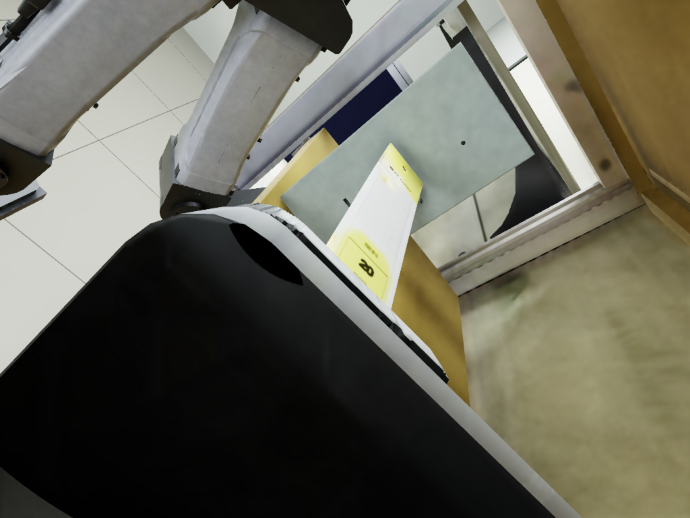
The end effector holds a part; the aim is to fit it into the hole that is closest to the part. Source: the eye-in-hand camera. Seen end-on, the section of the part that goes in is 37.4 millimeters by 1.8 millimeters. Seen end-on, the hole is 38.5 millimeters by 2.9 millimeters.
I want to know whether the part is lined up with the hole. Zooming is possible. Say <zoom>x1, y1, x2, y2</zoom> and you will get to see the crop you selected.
<zoom>300, 90, 490, 280</zoom>
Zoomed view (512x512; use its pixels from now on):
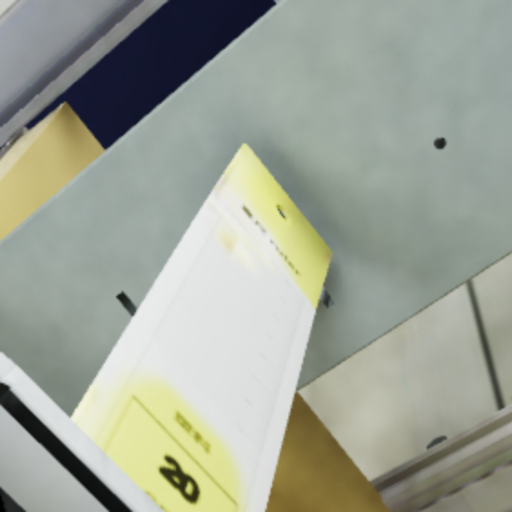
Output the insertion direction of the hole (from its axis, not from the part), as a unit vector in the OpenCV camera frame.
[0.24, -0.44, 0.87]
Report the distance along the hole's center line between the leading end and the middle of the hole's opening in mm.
6.0 mm
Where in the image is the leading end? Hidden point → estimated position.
(288, 199)
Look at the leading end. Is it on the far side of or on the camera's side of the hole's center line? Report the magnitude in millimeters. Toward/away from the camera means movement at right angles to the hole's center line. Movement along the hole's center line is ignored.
14.4 mm to the camera's side
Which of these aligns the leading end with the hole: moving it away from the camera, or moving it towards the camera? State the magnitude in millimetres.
14.4 mm away
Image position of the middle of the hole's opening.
(290, 251)
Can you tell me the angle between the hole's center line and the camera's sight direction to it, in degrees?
16
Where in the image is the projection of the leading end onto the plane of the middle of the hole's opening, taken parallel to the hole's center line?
(290, 194)
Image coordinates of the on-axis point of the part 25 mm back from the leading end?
(276, 230)
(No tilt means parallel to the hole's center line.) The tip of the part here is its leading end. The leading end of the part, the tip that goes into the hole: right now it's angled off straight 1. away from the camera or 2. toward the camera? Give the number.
2
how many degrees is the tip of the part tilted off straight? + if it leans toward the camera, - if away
+4°
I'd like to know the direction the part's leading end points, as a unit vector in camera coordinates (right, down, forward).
[0.25, -0.50, 0.83]
